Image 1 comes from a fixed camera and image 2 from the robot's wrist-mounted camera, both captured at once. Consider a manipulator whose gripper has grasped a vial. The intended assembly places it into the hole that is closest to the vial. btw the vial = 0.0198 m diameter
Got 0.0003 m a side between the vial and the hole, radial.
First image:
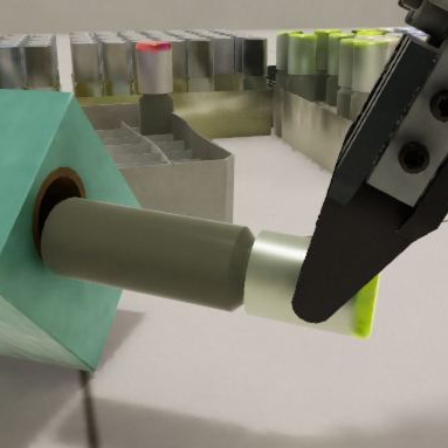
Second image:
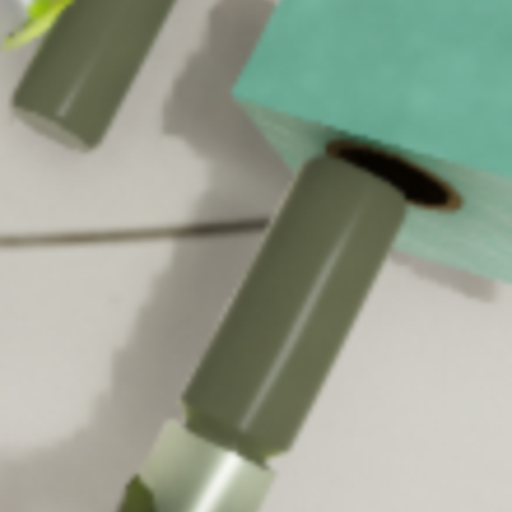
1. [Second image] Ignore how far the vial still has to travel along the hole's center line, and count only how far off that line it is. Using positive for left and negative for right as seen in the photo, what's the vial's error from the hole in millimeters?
+5.1 mm

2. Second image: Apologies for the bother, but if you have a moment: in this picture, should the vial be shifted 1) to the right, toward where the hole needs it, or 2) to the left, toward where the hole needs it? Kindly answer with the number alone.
1

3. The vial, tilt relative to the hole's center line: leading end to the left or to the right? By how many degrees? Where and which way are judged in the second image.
right, 1°

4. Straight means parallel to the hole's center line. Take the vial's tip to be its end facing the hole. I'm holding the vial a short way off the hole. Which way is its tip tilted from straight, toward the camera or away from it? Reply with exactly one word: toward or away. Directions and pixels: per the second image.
toward

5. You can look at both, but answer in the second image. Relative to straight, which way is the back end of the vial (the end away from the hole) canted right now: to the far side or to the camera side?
Far side

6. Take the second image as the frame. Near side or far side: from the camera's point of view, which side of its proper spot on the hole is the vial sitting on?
Far side

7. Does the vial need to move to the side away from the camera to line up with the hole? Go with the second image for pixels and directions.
No
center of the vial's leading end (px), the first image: [61, 235]
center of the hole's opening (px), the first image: [61, 216]
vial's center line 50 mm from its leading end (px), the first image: [252, 271]
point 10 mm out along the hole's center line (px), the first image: [96, 220]
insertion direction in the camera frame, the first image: [-0.95, -0.08, 0.29]
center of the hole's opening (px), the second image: [393, 177]
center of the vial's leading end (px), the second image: [359, 179]
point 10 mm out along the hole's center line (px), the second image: [369, 229]
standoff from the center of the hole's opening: 2.2 mm
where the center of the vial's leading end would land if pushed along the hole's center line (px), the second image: [364, 168]
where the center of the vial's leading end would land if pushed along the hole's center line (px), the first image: [53, 234]

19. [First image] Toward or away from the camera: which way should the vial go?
Away from the camera

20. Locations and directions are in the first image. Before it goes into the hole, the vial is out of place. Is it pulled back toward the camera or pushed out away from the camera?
Pulled back
